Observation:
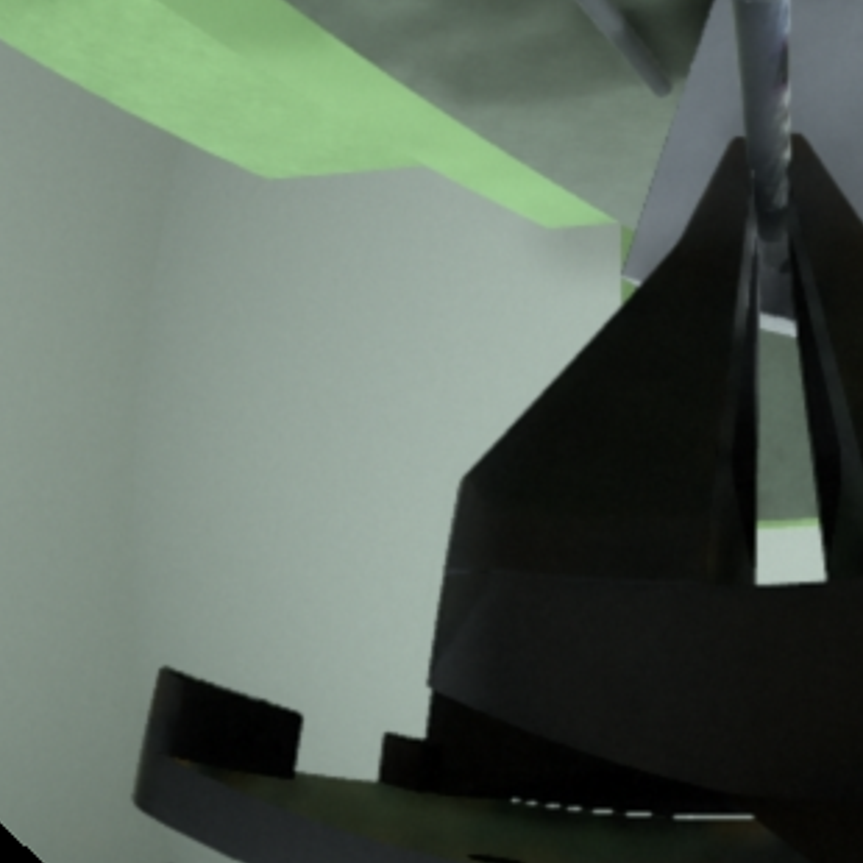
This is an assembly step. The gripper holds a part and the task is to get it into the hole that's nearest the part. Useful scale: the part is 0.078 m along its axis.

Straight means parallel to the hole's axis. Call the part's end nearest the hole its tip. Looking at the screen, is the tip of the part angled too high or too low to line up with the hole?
Too low

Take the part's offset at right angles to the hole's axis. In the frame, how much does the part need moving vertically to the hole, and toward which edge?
2.4 mm, toward the bottom edge

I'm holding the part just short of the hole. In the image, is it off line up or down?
up

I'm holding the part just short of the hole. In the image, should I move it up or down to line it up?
down

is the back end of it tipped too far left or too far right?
right

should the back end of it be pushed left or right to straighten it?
left

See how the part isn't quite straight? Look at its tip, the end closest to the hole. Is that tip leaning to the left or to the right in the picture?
Left
